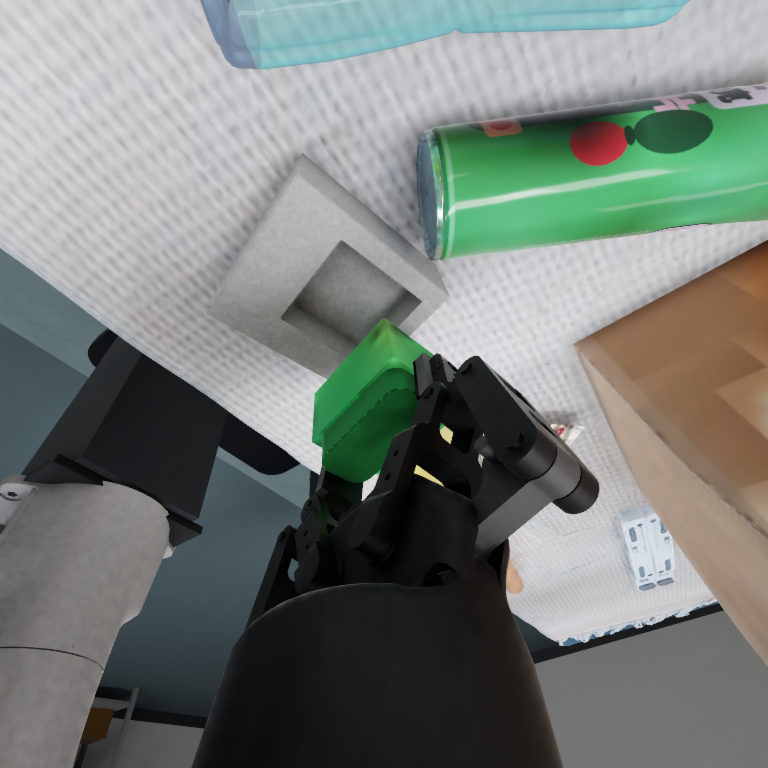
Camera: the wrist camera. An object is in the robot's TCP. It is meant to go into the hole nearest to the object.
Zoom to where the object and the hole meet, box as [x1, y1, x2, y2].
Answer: [190, 160, 550, 520]
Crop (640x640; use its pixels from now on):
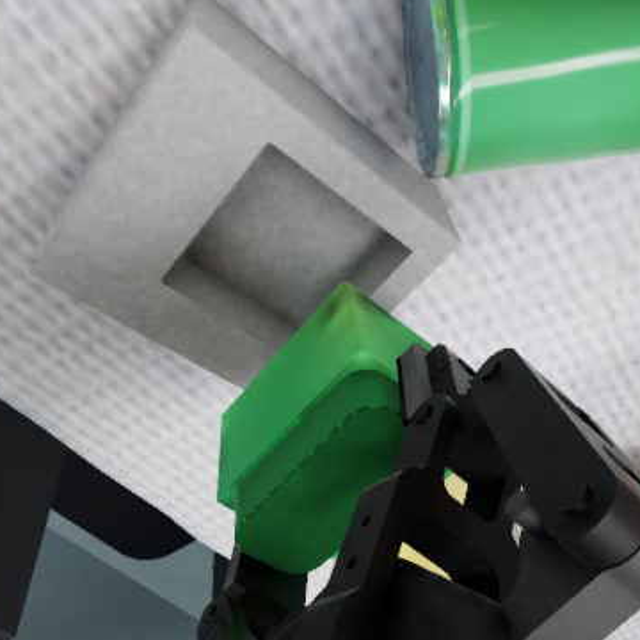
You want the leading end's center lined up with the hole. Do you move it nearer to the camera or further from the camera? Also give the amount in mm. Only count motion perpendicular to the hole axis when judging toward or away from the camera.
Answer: Nearer, 26 mm
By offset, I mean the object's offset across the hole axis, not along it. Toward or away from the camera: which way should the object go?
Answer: Toward the camera
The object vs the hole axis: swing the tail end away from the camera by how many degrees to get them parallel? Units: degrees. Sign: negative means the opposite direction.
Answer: 6
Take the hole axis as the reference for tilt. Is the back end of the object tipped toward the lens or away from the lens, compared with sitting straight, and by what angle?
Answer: Toward the lens, 6°
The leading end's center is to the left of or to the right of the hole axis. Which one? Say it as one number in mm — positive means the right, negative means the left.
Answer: 17
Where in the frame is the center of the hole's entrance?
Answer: [287, 266]
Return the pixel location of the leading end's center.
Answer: [353, 401]
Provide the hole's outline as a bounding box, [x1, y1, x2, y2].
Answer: [159, 140, 413, 366]
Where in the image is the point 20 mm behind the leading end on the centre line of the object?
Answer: [361, 438]
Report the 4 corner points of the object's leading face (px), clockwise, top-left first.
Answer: [344, 279], [485, 385], [361, 499], [219, 417]
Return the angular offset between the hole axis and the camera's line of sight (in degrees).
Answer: 30°
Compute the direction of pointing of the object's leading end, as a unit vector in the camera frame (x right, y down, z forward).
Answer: [-0.11, -0.57, 0.82]
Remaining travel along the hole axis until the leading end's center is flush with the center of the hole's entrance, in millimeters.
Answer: 45 mm
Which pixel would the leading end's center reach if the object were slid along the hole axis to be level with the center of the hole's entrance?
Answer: [340, 322]
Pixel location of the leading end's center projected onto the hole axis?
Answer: [292, 343]
